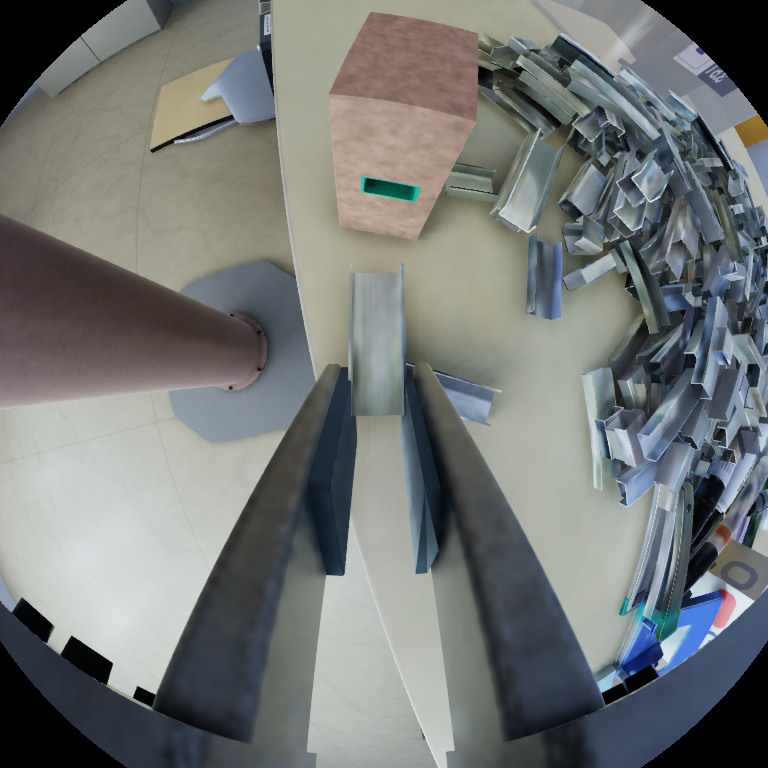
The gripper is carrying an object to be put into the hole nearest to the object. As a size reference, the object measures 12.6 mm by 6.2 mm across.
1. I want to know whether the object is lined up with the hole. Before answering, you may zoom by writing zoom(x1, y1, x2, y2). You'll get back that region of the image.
zoom(180, 100, 500, 420)
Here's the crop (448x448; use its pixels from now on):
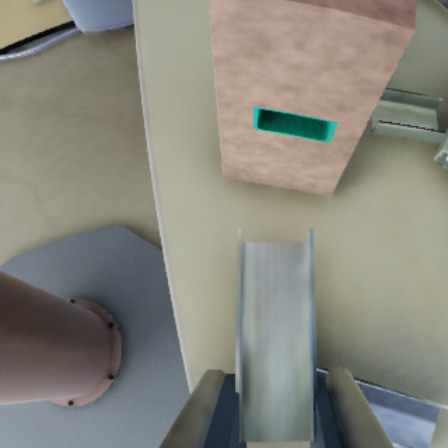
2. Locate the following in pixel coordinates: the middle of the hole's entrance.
(293, 125)
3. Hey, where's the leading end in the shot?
(275, 236)
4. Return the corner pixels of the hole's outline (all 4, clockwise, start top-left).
(258, 108), (332, 122), (325, 141), (257, 128)
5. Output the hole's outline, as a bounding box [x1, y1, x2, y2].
[257, 108, 332, 141]
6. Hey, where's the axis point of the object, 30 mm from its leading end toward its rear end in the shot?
(276, 409)
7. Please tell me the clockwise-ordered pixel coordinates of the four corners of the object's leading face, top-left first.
(237, 229), (313, 228), (310, 243), (240, 243)
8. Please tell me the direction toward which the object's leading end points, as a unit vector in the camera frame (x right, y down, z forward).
[-0.01, -1.00, 0.08]
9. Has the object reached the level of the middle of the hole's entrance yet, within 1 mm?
no
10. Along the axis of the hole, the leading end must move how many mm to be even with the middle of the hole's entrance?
23.7 mm
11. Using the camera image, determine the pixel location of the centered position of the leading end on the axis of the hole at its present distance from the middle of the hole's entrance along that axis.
(271, 236)
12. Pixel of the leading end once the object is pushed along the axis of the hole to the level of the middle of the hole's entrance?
(297, 124)
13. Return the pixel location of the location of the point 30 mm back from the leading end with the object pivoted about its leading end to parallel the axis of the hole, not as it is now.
(245, 407)
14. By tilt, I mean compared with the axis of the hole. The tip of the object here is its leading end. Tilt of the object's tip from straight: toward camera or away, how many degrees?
Away, 7°
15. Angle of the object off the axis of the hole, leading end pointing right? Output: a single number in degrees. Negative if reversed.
-10
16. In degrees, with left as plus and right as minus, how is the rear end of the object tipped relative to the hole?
-10°
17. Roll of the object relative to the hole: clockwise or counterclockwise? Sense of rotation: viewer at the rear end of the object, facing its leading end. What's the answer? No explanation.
counterclockwise
